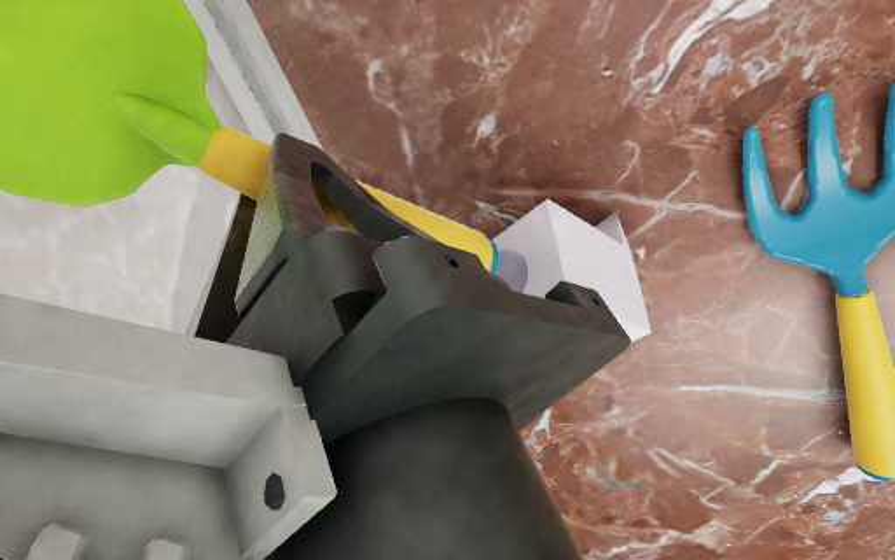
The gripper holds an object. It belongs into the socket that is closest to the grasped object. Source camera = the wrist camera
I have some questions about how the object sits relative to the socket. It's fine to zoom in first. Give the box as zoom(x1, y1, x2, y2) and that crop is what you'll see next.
zoom(290, 130, 640, 480)
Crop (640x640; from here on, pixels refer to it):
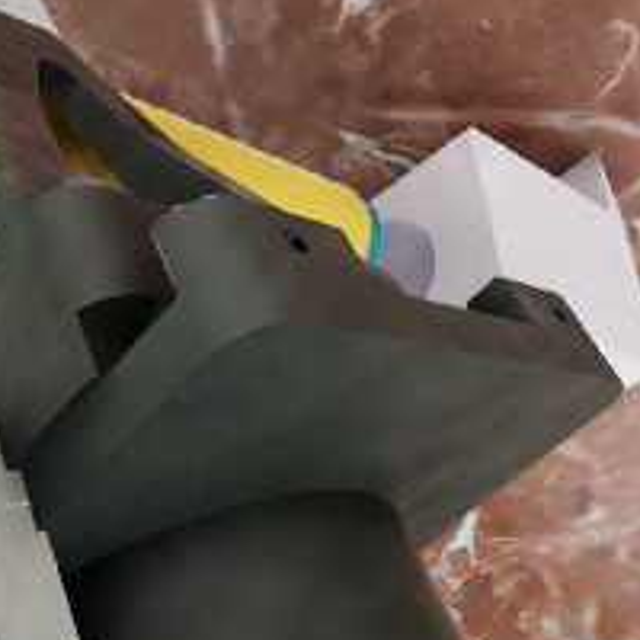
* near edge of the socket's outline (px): [426, 298]
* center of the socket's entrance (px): [385, 280]
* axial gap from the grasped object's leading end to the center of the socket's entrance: 10.8 mm
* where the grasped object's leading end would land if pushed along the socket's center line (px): [376, 273]
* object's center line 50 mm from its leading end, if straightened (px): [140, 167]
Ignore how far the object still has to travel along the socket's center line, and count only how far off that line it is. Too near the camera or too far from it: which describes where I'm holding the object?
Too far from it.
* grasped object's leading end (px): [340, 257]
